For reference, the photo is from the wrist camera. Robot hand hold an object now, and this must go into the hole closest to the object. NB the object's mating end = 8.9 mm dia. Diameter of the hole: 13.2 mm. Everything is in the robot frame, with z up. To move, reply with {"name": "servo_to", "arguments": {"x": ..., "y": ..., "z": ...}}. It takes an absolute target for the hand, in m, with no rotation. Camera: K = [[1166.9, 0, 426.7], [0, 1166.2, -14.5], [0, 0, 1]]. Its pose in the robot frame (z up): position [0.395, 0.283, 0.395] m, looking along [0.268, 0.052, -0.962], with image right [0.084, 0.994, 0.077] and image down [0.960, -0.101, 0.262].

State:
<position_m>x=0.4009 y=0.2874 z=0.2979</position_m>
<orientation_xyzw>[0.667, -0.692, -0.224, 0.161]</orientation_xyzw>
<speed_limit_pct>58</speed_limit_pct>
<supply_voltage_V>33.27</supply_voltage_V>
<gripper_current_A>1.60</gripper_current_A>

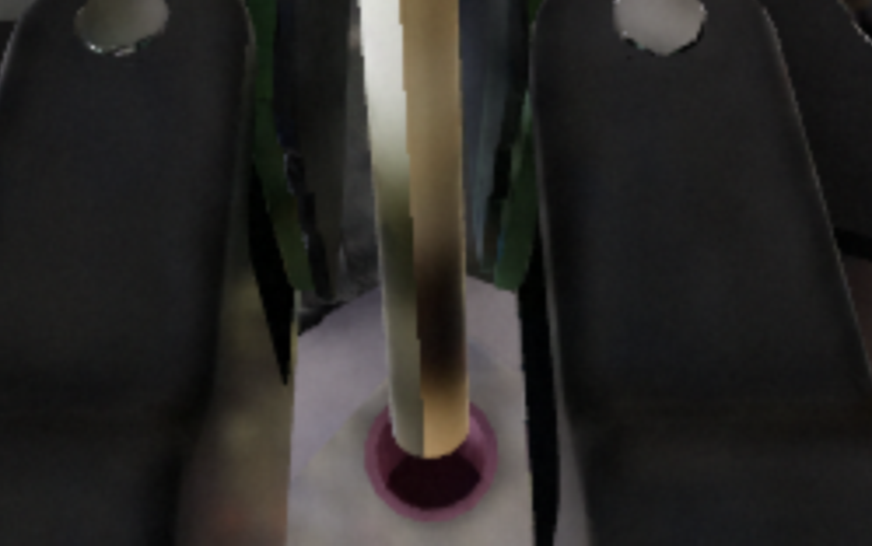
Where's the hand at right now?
x=0.4009 y=0.2874 z=0.2979
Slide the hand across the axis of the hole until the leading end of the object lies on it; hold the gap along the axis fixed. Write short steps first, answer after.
Now at x=0.4009 y=0.2874 z=0.2979
Move by x=0.0000 y=-0.0002 z=0.0000
x: 0.4009 + 0.0000 = 0.4009
y: 0.2874 - 0.0002 = 0.2872
z: 0.2979 + 0.0000 = 0.2979
So: {"name": "servo_to", "arguments": {"x": 0.4009, "y": 0.2872, "z": 0.2979}}
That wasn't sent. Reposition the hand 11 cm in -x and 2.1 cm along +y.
{"name": "servo_to", "arguments": {"x": 0.2909, "y": 0.3084, "z": 0.2979}}
